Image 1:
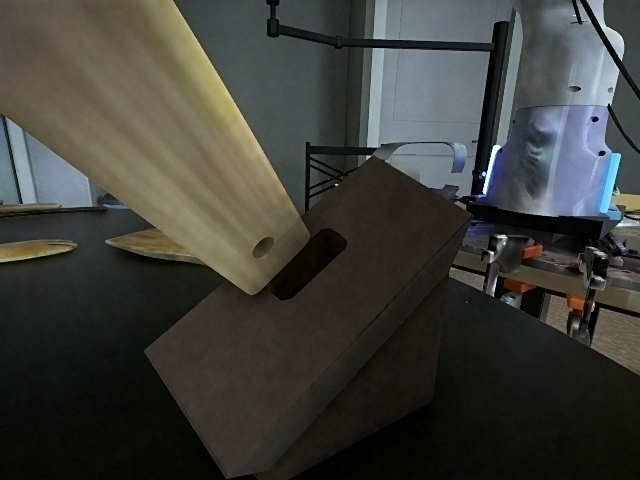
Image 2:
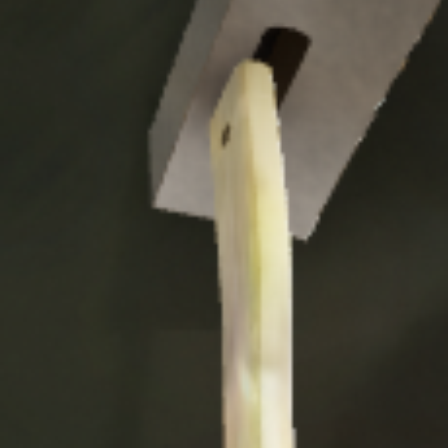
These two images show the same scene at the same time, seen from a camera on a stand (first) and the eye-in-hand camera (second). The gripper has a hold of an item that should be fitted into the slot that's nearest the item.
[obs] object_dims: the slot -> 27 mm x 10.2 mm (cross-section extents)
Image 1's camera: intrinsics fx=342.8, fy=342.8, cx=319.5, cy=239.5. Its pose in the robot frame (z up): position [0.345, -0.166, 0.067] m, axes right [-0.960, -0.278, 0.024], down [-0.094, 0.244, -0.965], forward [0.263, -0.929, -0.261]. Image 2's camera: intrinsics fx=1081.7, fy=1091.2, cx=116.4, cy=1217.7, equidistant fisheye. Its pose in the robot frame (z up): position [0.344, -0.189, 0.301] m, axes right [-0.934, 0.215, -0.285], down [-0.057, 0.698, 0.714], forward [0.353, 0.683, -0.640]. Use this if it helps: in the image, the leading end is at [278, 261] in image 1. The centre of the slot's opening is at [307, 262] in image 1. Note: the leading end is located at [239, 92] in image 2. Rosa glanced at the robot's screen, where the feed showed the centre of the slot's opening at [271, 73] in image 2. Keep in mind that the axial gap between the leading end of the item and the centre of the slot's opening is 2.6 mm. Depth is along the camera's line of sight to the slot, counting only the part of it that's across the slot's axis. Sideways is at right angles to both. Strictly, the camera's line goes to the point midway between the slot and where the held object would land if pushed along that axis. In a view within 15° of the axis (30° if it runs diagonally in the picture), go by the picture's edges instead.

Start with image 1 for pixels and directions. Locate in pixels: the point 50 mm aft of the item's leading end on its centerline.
[173, 154]
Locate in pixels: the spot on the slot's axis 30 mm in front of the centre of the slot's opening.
[285, 199]
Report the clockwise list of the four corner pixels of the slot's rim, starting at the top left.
[261, 283], [327, 224], [351, 242], [284, 306]
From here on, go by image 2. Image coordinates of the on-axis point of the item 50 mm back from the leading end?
[247, 239]
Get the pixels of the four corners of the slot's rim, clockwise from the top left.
[267, 22], [314, 34], [273, 121], [229, 110]
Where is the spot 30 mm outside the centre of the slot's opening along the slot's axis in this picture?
[282, 138]
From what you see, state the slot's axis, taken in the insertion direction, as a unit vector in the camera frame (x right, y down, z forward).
[0.00, -1.00, 0.00]
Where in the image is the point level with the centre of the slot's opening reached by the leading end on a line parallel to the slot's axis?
[239, 87]
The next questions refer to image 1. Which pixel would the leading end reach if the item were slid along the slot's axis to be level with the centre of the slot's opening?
[280, 265]
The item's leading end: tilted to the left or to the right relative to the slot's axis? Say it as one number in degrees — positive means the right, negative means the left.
8
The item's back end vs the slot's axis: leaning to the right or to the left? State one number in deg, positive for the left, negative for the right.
8
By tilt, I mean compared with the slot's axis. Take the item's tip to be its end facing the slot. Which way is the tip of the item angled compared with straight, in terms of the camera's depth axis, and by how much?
Away from the camera, 5°
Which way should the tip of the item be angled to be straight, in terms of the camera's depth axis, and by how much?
Toward the camera, 5°
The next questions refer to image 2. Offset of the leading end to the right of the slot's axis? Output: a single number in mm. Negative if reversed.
-7
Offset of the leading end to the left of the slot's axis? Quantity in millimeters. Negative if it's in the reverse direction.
7
